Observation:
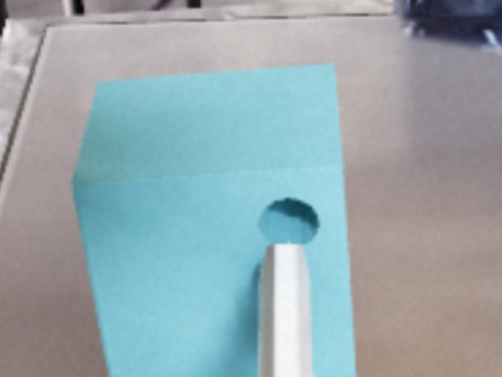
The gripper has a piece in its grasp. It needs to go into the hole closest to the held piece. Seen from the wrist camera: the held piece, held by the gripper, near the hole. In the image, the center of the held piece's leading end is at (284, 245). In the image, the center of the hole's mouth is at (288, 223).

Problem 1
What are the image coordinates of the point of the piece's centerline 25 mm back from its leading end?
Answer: (282, 335)

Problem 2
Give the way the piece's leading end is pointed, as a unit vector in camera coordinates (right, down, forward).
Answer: [0.03, -0.52, 0.86]

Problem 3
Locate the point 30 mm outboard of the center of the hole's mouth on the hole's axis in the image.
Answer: (289, 336)

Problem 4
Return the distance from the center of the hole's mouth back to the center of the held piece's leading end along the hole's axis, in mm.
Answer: 0.8 mm

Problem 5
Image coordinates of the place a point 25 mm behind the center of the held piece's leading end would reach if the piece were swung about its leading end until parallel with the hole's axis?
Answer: (285, 339)

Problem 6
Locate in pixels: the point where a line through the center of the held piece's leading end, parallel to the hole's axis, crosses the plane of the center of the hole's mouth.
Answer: (284, 243)

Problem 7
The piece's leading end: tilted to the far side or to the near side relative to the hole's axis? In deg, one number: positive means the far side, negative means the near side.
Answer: 2

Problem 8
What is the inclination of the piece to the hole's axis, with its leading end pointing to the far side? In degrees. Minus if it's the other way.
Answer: 2

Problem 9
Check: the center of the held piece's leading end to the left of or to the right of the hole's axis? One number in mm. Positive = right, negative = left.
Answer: -0.7

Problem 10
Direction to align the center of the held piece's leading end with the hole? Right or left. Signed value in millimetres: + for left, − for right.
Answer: -0.7

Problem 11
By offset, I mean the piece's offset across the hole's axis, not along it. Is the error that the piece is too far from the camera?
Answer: Yes

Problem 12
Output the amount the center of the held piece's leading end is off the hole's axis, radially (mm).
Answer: 3.9 mm
